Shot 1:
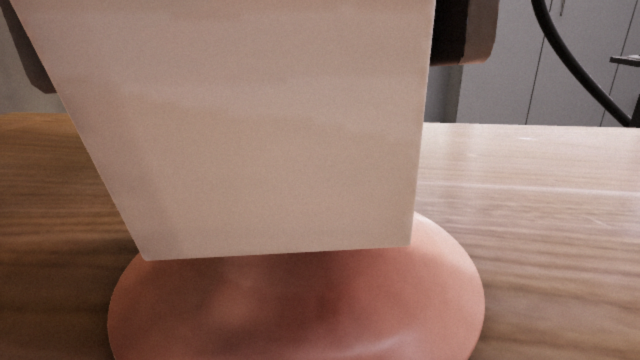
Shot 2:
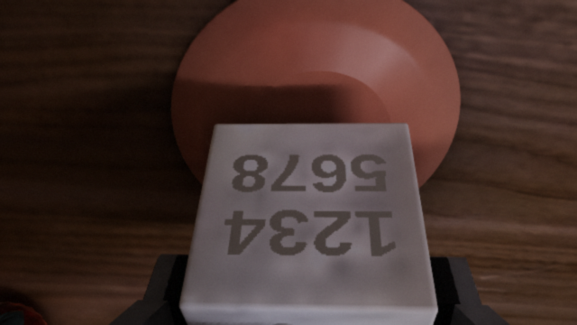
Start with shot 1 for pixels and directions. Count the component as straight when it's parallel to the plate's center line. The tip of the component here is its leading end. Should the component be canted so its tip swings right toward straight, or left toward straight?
Left
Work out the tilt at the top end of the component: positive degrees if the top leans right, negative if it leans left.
-4°
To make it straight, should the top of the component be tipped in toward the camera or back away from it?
It should be tipped 12 degrees back away from the camera.
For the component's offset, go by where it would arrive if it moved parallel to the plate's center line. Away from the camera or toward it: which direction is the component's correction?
Away from the camera.
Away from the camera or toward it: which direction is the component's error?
Toward the camera.
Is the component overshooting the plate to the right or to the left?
left
